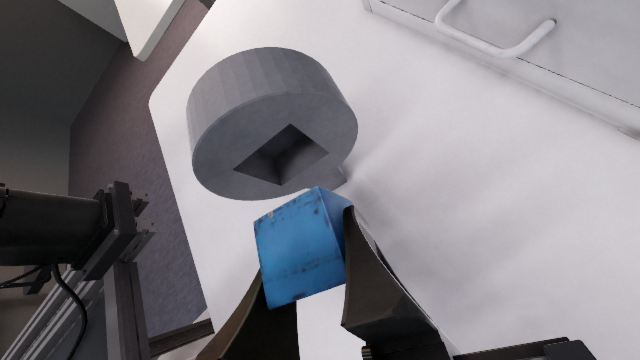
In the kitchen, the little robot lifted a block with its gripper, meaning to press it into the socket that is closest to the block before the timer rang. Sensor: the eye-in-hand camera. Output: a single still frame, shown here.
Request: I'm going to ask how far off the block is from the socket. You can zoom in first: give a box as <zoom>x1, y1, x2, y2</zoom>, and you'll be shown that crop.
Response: <zoom>130, 30, 410, 310</zoom>
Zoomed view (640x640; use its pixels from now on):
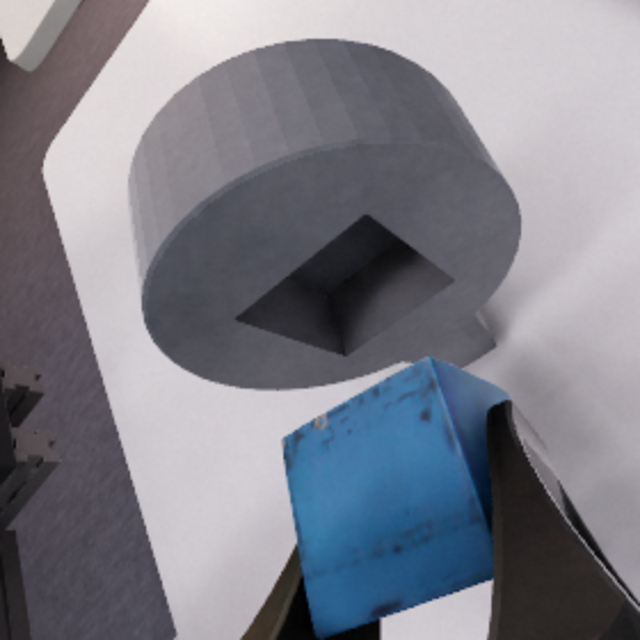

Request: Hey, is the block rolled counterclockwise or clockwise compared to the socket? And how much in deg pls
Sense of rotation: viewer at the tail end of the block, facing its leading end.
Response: 0°

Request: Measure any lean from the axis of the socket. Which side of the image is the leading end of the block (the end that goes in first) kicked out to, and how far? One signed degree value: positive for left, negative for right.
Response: -4°

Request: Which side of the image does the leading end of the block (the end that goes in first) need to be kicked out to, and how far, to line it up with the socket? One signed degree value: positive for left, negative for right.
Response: 4°

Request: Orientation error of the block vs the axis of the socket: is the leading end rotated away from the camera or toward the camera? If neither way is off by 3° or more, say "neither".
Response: neither

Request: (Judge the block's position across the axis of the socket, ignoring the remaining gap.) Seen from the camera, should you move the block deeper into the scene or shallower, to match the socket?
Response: Shallower

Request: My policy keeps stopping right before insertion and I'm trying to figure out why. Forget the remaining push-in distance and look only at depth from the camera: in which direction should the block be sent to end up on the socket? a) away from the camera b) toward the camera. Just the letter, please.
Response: b

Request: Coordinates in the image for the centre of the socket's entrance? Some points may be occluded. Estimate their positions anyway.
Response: [354, 298]

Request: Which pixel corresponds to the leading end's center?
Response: [402, 411]

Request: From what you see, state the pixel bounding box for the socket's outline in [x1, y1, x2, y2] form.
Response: [232, 213, 456, 356]

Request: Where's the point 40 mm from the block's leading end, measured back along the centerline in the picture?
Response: [444, 552]

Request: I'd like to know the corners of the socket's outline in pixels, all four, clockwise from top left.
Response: [232, 319], [366, 213], [456, 280], [346, 356]

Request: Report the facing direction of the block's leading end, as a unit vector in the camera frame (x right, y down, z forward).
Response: [-0.30, -0.85, 0.44]

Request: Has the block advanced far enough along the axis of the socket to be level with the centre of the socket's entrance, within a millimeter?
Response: No

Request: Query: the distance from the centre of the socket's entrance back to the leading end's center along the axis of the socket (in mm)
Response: 40 mm

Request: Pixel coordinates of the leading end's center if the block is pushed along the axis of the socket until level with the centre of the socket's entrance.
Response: [362, 304]

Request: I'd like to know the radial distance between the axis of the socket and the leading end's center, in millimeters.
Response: 5 mm

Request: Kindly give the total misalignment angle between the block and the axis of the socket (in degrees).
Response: 4°
